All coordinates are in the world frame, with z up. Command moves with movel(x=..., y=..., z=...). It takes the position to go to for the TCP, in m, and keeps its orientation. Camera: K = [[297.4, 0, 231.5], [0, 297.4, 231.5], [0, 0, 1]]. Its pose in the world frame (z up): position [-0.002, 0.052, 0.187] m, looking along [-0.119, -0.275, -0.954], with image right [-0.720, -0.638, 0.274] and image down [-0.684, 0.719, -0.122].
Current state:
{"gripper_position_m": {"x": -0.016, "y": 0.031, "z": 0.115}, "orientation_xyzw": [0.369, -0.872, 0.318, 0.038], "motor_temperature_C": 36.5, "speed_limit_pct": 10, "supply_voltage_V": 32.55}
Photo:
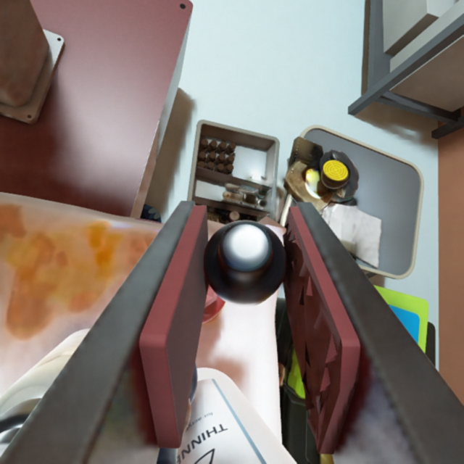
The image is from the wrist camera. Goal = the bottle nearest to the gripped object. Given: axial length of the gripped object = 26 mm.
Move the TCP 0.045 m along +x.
movel(x=0.029, y=0.031, z=0.115)
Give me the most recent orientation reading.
[0.369, -0.872, 0.318, 0.038]
